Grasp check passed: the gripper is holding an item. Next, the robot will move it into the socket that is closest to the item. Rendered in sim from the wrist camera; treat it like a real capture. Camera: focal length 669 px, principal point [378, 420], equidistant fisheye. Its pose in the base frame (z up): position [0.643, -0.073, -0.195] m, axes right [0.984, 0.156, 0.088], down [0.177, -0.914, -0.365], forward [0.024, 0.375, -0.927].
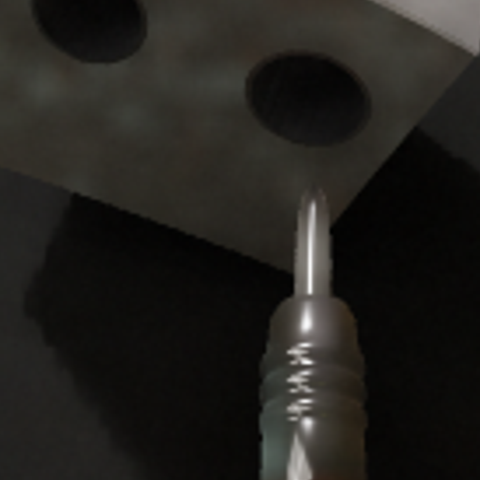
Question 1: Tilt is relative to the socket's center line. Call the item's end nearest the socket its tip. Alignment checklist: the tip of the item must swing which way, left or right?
right
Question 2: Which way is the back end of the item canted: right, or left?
It's canted right.
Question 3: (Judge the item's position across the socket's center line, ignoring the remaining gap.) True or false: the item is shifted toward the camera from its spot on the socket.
False
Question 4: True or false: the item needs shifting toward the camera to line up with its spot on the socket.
True
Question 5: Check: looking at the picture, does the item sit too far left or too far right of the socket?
Too far right
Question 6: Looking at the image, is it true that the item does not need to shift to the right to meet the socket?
Yes
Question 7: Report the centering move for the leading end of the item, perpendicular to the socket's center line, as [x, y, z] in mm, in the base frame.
[-3.2, 0.0, 2.6]
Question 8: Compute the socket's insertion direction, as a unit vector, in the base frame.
[0.00, 1.00, 0.00]
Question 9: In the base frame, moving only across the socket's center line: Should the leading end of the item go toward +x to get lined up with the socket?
no
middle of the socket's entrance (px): [307, 101]
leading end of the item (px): [314, 185]
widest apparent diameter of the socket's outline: 118 px
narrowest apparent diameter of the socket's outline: 84 px
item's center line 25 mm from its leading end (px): [312, 398]
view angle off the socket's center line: 43°
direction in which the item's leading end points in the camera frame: [-0.04, -0.94, 0.34]
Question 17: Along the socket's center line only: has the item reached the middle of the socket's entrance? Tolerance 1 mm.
no
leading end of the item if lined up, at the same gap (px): [285, 165]
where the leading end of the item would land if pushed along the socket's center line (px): [333, 120]
